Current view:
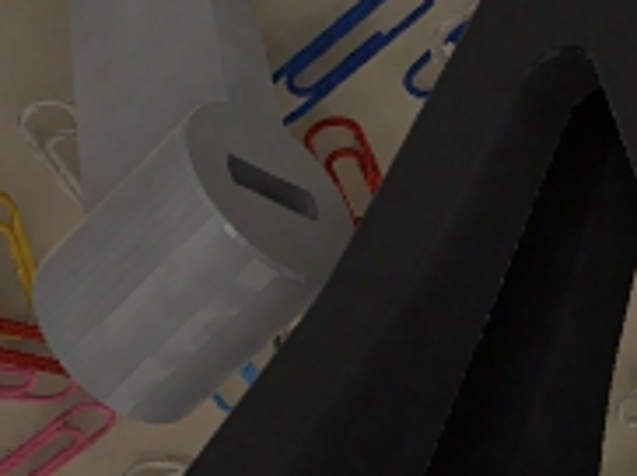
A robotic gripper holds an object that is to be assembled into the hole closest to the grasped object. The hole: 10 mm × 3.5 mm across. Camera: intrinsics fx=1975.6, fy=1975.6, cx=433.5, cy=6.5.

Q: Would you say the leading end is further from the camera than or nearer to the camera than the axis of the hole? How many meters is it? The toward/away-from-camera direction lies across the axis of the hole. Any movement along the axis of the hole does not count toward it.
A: 0.0018 m further

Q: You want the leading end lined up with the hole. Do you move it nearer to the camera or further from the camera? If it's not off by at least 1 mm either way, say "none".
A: Nearer

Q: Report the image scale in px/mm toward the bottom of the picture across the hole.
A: 11.9

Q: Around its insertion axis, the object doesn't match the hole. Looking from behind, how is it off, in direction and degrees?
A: Clockwise by 8°

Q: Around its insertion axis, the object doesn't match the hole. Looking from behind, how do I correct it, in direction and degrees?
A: Counter-clockwise by 8°

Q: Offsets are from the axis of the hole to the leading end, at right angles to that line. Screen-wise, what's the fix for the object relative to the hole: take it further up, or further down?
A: Take it further up on the screen.

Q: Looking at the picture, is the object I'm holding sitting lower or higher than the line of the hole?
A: lower

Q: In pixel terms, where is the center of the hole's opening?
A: [273, 188]

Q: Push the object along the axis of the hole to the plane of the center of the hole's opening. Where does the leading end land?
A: [298, 199]

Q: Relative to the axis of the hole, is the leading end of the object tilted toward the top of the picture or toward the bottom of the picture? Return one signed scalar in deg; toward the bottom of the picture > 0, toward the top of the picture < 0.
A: -12

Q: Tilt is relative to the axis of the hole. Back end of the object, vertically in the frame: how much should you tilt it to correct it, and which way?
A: 12°, up

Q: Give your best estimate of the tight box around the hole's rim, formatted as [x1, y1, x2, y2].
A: [227, 154, 317, 221]

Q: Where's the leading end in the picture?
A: [439, 66]

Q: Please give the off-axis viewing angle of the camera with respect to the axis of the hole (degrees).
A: 61
